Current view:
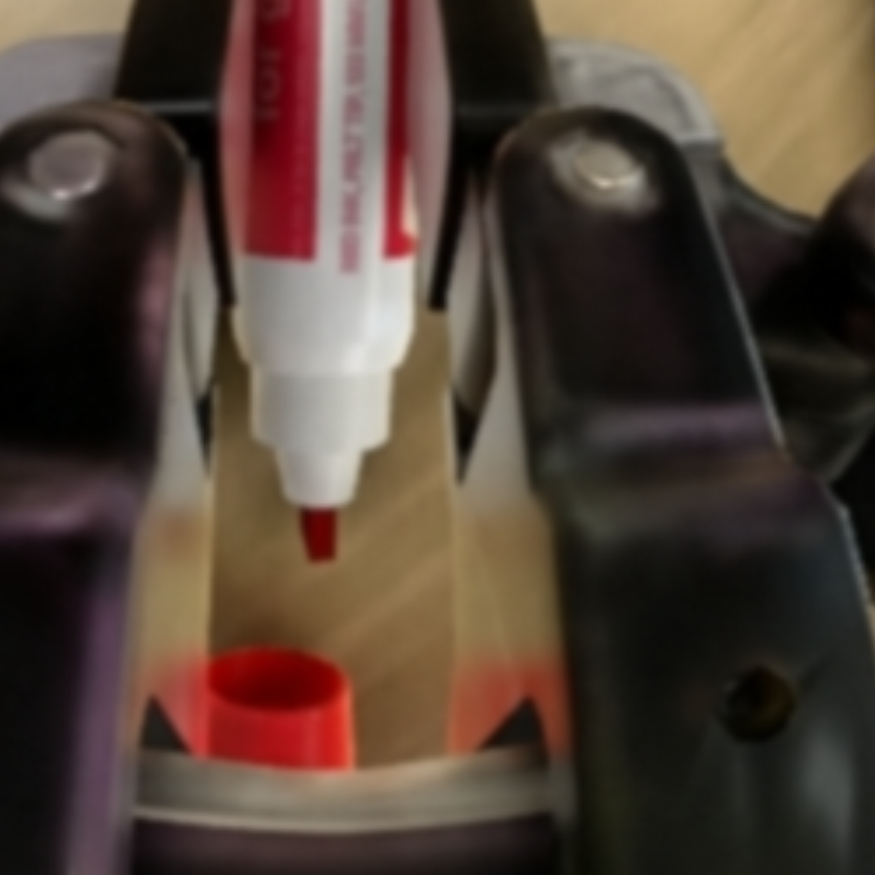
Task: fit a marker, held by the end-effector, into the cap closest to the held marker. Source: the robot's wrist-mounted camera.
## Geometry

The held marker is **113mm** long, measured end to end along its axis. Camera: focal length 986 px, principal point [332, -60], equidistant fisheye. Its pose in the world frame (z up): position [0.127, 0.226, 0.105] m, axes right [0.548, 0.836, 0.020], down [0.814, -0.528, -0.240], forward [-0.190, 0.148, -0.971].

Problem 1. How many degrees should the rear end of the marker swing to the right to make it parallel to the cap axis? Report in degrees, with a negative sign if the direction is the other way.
0
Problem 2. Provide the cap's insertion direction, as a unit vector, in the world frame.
[0.82, -0.57, 0.00]
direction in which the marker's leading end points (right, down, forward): [-0.02, 0.98, -0.20]
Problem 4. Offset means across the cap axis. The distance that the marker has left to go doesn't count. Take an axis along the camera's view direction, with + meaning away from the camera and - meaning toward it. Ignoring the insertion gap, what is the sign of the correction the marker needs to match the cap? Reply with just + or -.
+
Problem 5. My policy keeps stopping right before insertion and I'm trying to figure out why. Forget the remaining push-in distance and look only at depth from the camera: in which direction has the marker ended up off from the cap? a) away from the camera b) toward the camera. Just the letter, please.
b
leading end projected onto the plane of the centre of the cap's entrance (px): [315, 688]
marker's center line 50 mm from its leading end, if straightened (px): [332, 52]
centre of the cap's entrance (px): [272, 679]
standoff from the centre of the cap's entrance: 15.5 mm
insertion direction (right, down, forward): [-0.03, 0.97, -0.24]
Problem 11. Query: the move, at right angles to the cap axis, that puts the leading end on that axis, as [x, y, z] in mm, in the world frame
[-2.5, -3.6, -1.8]
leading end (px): [319, 557]
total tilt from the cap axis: 3°
